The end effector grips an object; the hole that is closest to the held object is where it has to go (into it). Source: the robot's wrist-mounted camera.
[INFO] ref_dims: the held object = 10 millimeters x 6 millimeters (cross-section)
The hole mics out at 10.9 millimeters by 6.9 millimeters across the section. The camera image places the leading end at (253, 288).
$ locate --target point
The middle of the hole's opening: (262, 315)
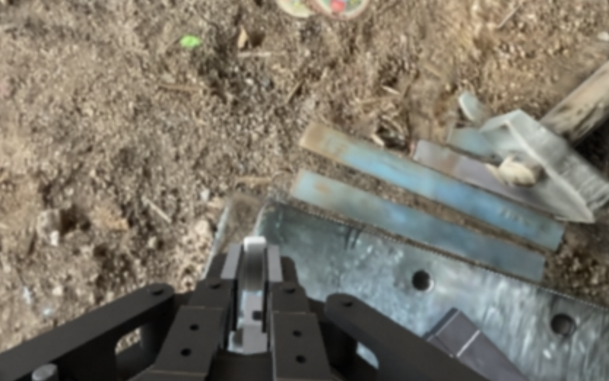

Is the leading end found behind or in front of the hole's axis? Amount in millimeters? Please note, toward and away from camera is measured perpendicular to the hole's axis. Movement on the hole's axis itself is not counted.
10.0 mm in front
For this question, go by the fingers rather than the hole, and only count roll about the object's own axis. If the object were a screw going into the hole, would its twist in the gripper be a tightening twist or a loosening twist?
It would be a loosening twist of 13 degrees.
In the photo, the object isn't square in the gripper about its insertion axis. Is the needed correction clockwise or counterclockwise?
Clockwise
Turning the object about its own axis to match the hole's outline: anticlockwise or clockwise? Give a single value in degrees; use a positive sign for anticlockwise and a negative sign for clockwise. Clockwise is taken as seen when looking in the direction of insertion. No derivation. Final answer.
-12
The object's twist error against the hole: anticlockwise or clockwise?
The twist error is anticlockwise.
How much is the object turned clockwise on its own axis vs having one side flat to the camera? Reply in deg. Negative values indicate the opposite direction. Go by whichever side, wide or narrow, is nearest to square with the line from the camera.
-12
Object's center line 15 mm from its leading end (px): (254, 262)
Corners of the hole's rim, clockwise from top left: (253, 310), (272, 311), (273, 321), (252, 320)
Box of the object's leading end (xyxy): [243, 284, 264, 293]
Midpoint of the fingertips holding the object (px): (253, 270)
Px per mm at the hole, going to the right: 1.8
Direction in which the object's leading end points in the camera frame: [-0.03, 0.92, 0.39]
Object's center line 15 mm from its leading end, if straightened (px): (254, 262)
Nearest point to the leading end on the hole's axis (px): (265, 276)
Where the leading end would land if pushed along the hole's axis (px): (251, 329)
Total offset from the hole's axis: 11.4 mm
